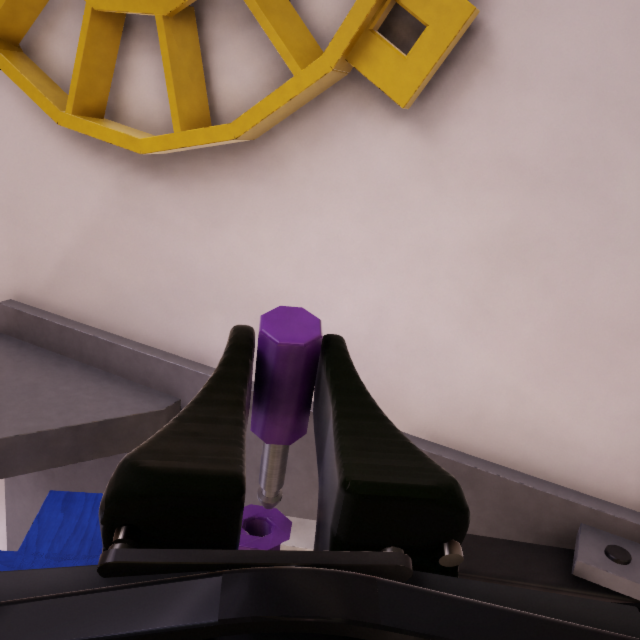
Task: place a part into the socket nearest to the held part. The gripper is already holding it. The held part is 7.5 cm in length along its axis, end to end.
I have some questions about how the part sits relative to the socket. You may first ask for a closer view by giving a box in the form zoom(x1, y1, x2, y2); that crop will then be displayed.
zoom(190, 450, 330, 590)
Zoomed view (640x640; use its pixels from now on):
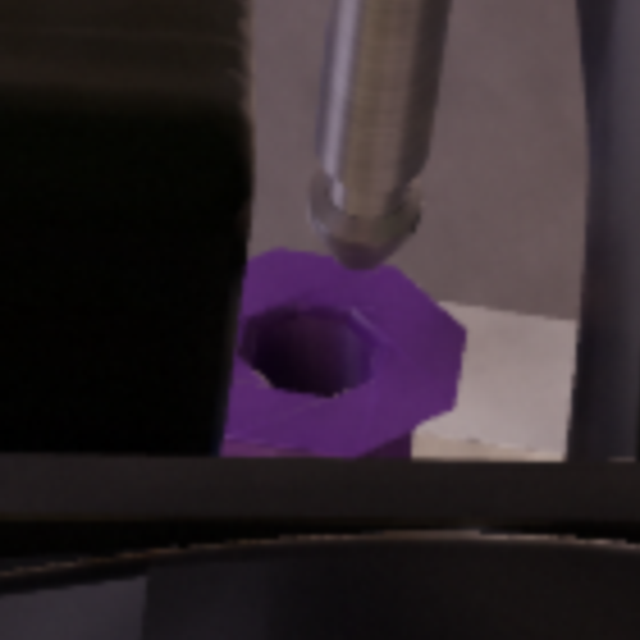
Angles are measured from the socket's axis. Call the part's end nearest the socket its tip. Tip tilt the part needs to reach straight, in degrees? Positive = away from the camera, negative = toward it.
-19°
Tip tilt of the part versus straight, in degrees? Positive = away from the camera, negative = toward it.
+19°
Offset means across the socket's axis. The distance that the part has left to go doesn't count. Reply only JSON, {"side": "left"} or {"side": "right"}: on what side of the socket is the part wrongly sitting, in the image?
{"side": "right"}
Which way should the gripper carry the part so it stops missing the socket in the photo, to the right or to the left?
It should carry it to the left.
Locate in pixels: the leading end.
(359, 248)
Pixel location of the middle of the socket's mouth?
(313, 348)
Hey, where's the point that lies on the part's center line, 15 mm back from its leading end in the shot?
(376, 114)
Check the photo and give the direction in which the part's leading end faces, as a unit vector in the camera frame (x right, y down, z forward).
[-0.13, 0.78, 0.61]
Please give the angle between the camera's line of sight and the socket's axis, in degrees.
54
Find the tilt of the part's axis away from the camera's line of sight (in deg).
36
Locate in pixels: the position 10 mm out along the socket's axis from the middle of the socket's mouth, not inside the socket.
(326, 229)
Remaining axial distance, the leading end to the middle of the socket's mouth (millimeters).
8.3 mm
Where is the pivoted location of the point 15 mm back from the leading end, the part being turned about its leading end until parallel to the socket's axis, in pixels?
(380, 64)
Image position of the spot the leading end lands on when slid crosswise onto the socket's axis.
(324, 250)
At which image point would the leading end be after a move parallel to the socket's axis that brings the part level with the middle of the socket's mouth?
(347, 346)
